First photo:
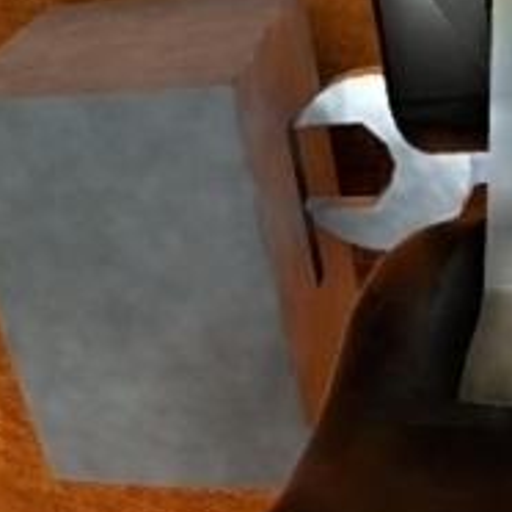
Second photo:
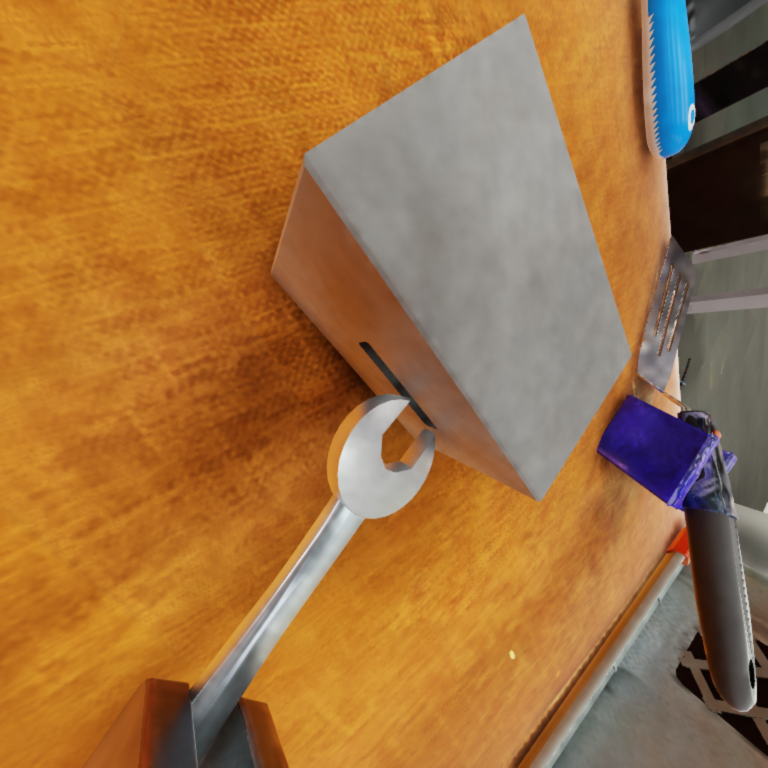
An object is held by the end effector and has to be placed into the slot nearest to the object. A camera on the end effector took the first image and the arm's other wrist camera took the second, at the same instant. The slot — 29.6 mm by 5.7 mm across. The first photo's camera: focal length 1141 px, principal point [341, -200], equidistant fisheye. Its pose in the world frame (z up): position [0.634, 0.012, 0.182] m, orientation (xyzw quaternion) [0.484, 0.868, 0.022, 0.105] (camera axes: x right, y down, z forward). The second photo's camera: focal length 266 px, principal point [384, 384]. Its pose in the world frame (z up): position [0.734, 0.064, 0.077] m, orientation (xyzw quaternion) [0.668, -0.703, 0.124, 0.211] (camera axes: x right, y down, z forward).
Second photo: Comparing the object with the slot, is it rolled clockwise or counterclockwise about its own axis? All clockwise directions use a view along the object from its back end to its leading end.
clockwise
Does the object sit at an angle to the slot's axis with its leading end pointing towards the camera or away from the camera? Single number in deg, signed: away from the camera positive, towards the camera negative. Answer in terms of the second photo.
2
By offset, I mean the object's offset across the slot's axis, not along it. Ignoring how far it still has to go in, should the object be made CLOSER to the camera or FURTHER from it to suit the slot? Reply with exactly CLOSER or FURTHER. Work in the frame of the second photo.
CLOSER
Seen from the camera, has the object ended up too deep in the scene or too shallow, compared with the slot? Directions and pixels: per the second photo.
Too deep
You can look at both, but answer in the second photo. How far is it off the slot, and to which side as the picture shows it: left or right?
7.1 mm to the right
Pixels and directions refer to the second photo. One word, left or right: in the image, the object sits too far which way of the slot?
right
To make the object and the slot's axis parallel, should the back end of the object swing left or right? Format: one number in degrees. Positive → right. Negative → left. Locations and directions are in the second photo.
-5
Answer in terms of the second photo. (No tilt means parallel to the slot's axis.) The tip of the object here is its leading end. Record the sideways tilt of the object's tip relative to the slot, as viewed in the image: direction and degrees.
Left, 5°
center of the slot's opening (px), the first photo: [306, 205]
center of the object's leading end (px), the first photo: [300, 167]
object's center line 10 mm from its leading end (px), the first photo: [362, 161]
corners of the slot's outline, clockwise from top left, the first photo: [293, 114], [324, 274], [318, 292], [285, 129]
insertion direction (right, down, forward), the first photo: [-0.97, 0.14, 0.18]
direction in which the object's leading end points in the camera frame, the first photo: [-0.95, 0.18, 0.26]
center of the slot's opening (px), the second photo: [400, 388]
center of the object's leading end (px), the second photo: [417, 411]
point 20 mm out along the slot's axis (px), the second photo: [342, 451]
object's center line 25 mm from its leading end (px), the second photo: [355, 499]
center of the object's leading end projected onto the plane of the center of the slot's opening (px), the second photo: [419, 409]
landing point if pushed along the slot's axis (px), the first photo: [296, 167]
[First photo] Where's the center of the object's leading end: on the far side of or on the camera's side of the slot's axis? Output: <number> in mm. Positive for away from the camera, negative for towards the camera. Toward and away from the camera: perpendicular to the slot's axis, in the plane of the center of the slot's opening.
-4.5
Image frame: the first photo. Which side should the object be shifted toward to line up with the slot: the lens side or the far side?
the far side
